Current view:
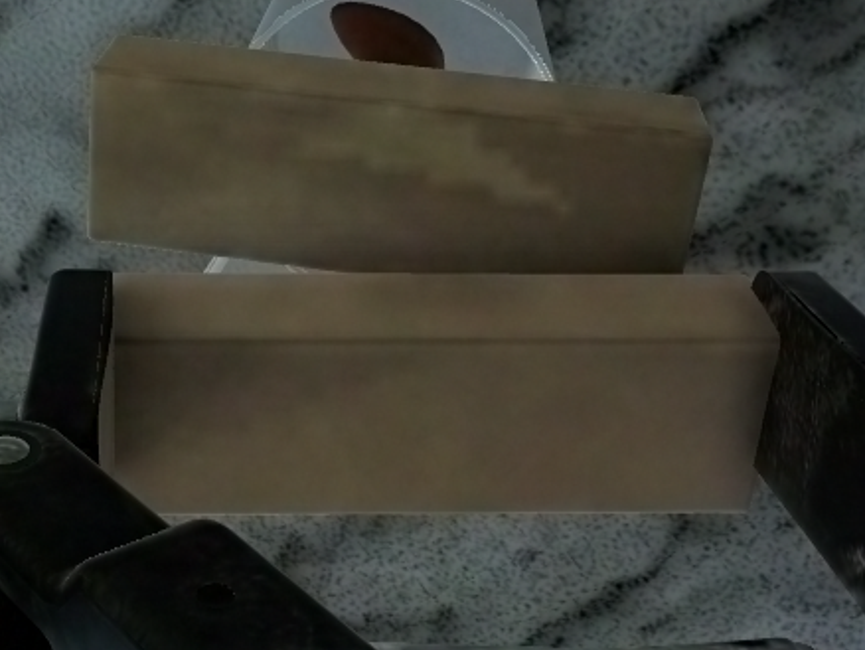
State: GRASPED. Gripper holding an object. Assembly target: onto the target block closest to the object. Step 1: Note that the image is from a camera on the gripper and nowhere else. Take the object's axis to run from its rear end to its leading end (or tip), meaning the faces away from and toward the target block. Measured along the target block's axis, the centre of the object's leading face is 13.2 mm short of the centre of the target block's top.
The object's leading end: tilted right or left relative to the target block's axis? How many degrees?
11° left
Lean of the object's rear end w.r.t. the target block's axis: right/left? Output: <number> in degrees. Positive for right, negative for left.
11
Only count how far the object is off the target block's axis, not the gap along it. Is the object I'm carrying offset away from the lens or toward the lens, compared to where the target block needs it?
It's offset away from the lens.
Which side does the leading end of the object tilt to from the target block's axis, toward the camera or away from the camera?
Toward
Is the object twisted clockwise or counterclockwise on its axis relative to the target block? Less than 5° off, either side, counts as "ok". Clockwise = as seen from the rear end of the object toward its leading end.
ok
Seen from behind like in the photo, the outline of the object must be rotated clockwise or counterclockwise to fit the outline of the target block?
clockwise
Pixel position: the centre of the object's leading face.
(417, 359)
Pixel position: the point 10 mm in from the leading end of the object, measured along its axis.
(432, 408)
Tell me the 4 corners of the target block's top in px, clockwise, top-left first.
(88, 63), (719, 138), (676, 321), (82, 242)
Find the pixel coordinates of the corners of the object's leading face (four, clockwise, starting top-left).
(100, 270), (748, 271), (709, 440), (103, 442)
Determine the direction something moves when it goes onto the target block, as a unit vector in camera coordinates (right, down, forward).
[0.16, -0.41, 0.90]
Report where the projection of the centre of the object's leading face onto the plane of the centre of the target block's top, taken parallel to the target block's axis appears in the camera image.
(421, 306)
